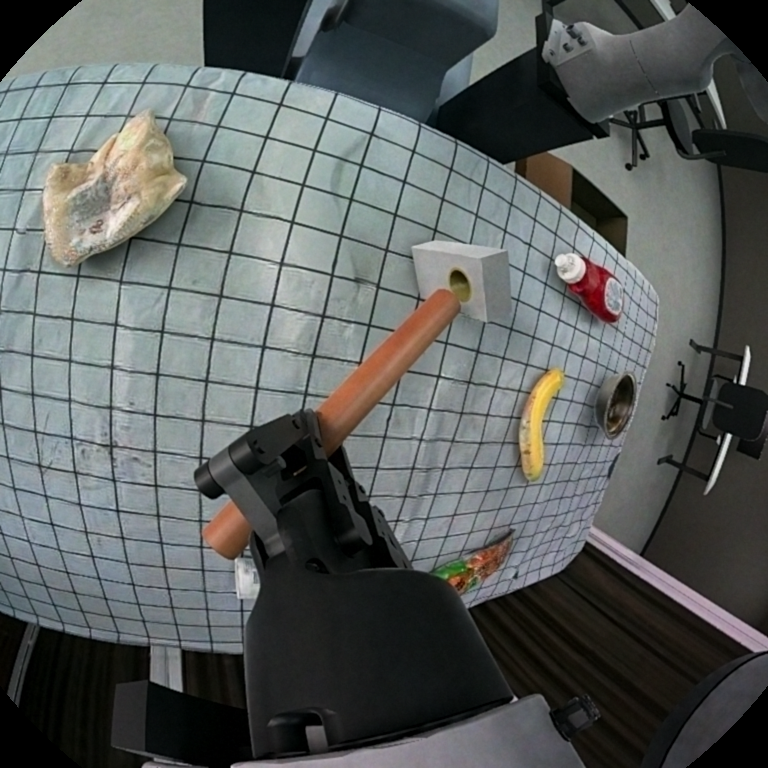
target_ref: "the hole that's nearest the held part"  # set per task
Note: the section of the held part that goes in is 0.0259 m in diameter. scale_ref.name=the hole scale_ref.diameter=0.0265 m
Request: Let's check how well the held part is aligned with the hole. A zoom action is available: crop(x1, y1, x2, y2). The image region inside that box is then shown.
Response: crop(310, 210, 530, 430)
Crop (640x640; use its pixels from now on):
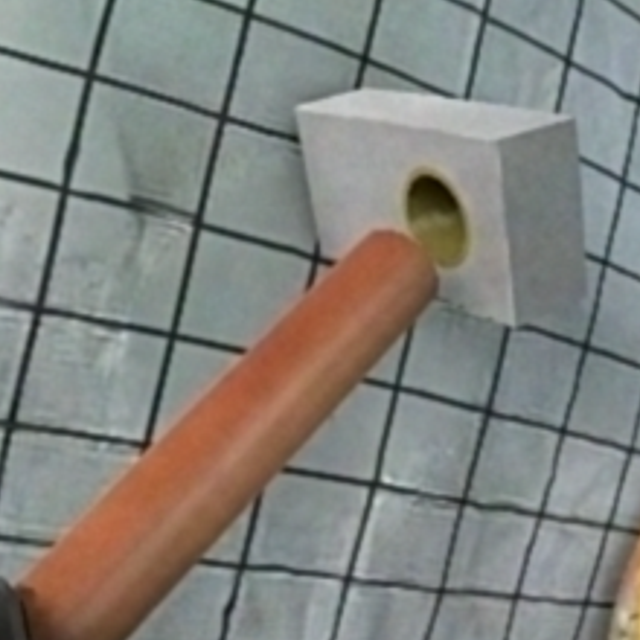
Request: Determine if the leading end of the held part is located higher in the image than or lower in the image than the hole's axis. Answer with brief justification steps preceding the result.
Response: Leading end at (400, 266), hole at (435, 218)
Gap along the axis ≈ 19.8 mm
Pushed straight in, it lands at (455, 246)
Its miss has a component of 33.2 px down in the image
Scale that way ≈ 3.48 px/mm
Offset = 33.2 / 3.48 = 9.5 mm
So: Lower
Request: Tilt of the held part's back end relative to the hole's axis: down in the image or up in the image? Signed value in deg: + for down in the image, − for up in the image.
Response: +19
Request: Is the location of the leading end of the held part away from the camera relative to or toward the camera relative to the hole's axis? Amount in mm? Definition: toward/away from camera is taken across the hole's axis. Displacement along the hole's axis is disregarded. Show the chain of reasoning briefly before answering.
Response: Leading end at (400, 266), hole at (435, 218)
Gap along the axis ≈ 19.8 mm
Pushed straight in, it lands at (455, 246)
Its miss has a component of 8.9 px toward the camera
Scale that way ≈ 1.99 px/mm
Offset = 8.9 / 1.99 = 4.5 mm
So: Toward, 4.5 mm
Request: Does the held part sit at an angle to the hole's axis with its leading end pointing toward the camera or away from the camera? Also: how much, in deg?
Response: Away, 12°
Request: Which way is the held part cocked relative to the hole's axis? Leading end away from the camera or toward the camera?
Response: Away
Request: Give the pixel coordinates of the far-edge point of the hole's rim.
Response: (411, 227)
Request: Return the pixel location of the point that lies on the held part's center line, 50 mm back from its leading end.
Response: (295, 376)
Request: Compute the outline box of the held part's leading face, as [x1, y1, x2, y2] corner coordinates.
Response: [361, 226, 441, 304]
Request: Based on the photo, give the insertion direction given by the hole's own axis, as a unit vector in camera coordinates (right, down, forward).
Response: [0.87, -0.40, 0.29]
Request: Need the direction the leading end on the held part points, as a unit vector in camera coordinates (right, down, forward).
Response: [0.62, -0.68, 0.39]
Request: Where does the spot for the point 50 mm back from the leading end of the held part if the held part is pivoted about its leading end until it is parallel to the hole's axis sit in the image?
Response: (245, 326)
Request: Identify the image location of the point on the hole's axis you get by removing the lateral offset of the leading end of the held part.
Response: (380, 237)
